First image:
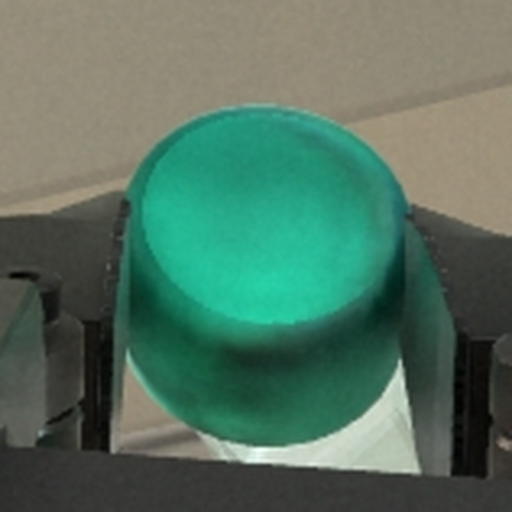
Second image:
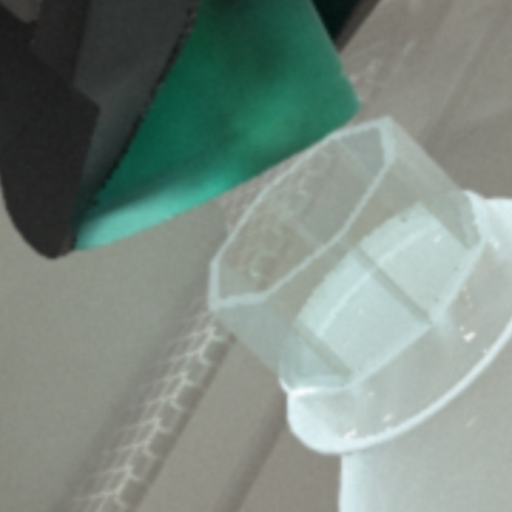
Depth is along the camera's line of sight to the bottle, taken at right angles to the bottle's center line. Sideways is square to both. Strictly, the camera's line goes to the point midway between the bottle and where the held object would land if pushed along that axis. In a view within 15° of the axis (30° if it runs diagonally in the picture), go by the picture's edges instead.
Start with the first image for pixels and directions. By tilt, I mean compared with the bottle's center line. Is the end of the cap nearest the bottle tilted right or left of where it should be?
left

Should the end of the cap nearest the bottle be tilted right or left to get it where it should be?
right

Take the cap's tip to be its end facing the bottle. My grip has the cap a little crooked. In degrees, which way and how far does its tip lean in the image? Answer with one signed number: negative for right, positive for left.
19°

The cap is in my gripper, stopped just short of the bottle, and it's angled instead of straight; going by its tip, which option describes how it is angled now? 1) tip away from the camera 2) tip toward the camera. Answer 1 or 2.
1

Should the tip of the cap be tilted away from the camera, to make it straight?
No

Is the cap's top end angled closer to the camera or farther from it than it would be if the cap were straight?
It's angled closer to the camera.

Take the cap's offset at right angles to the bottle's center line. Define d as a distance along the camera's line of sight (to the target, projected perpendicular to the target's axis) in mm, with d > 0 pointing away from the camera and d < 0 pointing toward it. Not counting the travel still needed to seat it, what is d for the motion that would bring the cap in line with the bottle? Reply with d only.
-4
